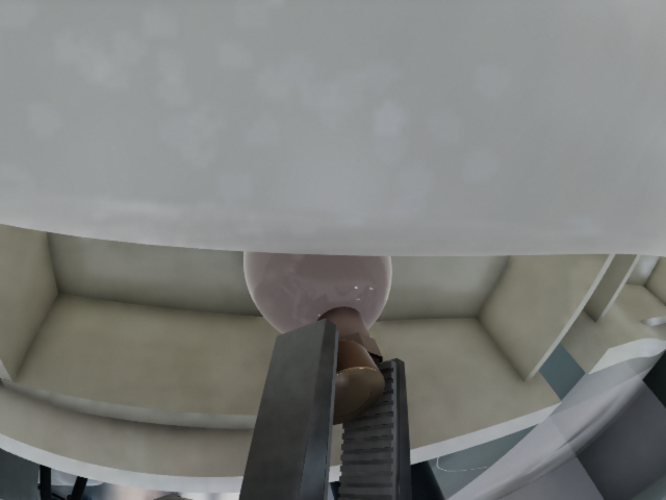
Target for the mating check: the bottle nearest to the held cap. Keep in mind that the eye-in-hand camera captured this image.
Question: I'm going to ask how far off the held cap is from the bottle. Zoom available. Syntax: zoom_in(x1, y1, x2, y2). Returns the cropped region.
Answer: zoom_in(230, 290, 410, 470)
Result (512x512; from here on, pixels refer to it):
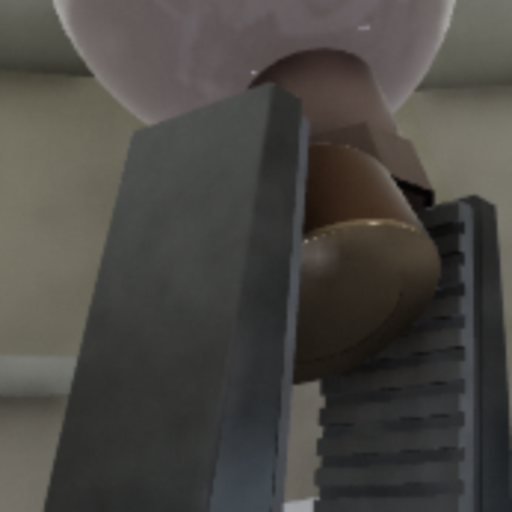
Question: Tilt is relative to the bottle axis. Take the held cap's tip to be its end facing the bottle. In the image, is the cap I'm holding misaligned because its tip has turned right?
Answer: No
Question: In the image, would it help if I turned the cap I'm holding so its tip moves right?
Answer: Yes
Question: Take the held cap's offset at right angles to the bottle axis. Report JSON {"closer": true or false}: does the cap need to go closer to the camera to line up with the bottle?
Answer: {"closer": false}
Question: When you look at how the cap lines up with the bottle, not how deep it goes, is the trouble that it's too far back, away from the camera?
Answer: No
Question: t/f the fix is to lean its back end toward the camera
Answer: false
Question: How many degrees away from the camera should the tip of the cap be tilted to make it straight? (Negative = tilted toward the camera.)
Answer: -3°
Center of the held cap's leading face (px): [286, 229]
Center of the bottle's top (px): [356, 232]
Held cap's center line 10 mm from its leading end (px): [314, 286]
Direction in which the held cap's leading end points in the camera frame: [-0.34, -0.43, 0.84]
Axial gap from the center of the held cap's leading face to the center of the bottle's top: 4.1 mm
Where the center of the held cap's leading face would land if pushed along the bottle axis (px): [278, 204]
